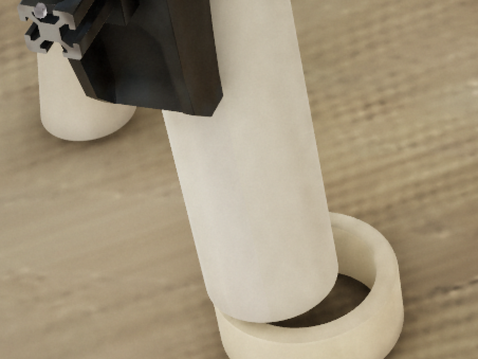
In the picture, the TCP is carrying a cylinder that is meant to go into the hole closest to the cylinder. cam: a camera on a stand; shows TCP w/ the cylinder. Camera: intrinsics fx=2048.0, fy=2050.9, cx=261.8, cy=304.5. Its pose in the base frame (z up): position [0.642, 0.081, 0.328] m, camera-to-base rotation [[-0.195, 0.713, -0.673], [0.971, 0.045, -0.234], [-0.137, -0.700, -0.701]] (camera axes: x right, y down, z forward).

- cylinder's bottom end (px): x=271, y=275
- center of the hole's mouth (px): x=303, y=272
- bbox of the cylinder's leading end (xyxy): [205, 229, 338, 323]
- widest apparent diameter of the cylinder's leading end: 133 px
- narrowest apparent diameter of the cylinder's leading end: 91 px
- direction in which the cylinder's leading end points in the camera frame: [0.15, 0.70, 0.69]

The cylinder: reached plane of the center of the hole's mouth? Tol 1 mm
yes
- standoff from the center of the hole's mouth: 0.6 mm
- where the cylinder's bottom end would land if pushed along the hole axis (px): x=272, y=277

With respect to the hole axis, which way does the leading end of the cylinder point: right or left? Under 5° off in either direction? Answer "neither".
neither

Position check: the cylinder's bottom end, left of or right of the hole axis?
left

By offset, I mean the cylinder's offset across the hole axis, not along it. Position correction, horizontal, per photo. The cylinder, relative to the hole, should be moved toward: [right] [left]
Right

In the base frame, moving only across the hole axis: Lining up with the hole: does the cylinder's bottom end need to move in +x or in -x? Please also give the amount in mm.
-x, 1.8 mm

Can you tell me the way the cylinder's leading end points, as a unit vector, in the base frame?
[0.00, 0.02, -1.00]

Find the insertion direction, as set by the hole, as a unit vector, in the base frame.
[0.00, 0.00, -1.00]

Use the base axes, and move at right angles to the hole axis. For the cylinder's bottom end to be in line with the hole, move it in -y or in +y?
+y

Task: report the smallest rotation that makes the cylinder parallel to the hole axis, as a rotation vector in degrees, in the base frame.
[-1, 0, 0]

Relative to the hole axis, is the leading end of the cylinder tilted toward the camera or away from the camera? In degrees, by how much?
toward, 1°

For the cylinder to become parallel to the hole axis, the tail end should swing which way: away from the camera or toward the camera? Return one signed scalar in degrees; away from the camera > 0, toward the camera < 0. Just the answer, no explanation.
-1
